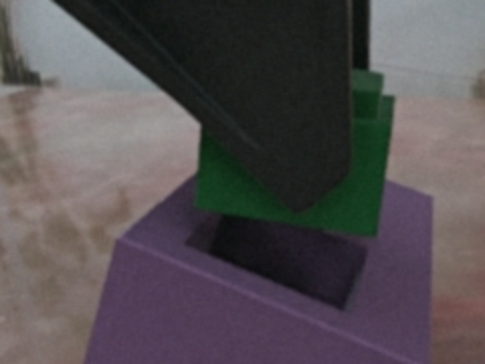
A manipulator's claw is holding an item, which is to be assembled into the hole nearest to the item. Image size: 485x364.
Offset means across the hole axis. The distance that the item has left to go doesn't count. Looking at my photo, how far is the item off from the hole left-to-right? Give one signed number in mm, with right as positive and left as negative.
-1 mm
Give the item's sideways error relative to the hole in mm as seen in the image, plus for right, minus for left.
-1 mm
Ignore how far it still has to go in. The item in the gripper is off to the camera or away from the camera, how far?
To the camera, 2 mm.
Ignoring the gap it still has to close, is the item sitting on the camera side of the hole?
Yes
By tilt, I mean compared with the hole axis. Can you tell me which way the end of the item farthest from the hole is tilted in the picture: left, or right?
Left
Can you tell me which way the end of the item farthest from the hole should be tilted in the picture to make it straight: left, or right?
Right
